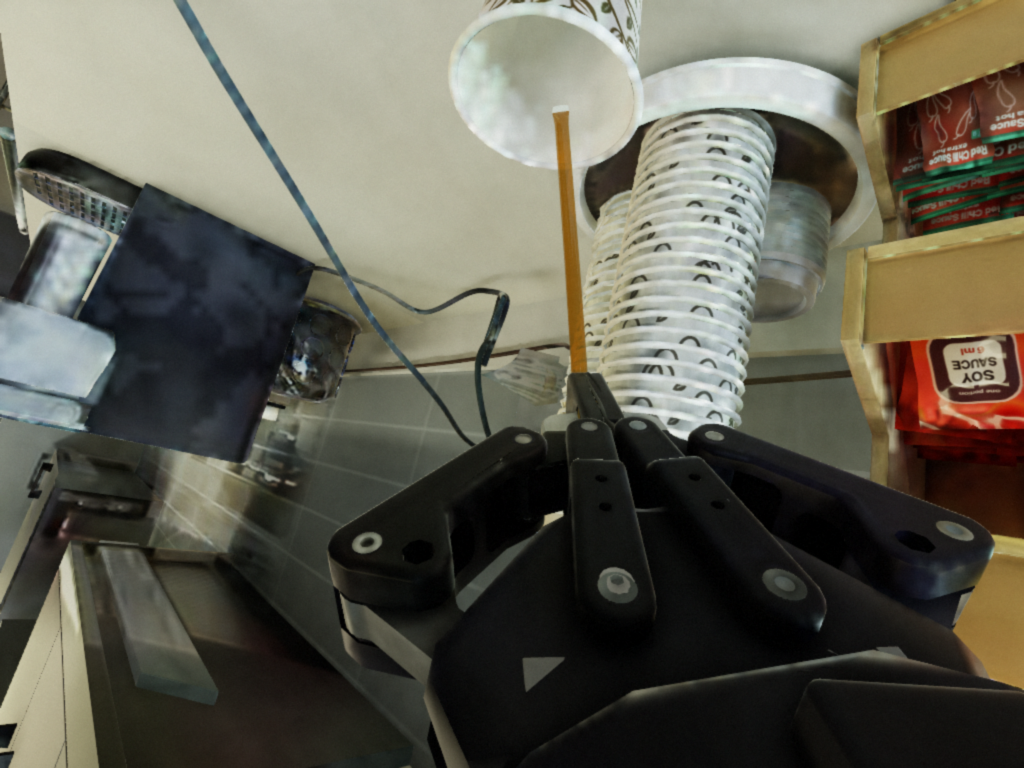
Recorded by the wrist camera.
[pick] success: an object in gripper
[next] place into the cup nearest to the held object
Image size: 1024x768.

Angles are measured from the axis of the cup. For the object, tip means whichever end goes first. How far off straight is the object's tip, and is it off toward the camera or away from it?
5°, away from the camera
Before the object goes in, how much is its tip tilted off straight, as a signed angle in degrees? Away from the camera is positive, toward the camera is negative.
+5°
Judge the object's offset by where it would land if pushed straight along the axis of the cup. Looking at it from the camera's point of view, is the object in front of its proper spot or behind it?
front
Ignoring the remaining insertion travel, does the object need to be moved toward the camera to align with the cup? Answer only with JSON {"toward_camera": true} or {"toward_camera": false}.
{"toward_camera": false}
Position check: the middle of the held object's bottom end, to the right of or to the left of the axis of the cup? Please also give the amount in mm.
right, 7.6 mm
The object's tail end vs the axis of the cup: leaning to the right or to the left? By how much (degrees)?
right, 14°
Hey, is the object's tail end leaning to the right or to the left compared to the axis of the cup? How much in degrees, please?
right, 14°
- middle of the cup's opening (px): (542, 105)
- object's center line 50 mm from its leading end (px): (566, 201)
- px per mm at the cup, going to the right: 2.2
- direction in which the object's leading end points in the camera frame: [-0.03, -0.96, 0.28]
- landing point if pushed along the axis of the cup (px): (561, 98)
